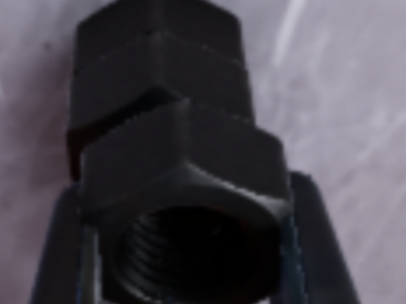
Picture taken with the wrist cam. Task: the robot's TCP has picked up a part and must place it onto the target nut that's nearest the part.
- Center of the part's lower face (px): (184, 180)
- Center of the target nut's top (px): (163, 174)
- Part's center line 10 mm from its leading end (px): (186, 239)
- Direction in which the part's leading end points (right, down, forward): [0.00, -0.68, 0.74]
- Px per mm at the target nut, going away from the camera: 5.8
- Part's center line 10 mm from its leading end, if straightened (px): (187, 240)
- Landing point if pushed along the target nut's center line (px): (183, 160)
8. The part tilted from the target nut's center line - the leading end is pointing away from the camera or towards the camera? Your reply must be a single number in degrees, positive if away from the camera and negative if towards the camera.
1.0
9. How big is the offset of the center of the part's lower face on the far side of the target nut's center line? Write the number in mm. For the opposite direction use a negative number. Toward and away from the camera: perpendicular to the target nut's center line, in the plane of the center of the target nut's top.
-2.1
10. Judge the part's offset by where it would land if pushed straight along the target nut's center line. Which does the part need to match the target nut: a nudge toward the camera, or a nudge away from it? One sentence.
It needs a nudge away from the camera.
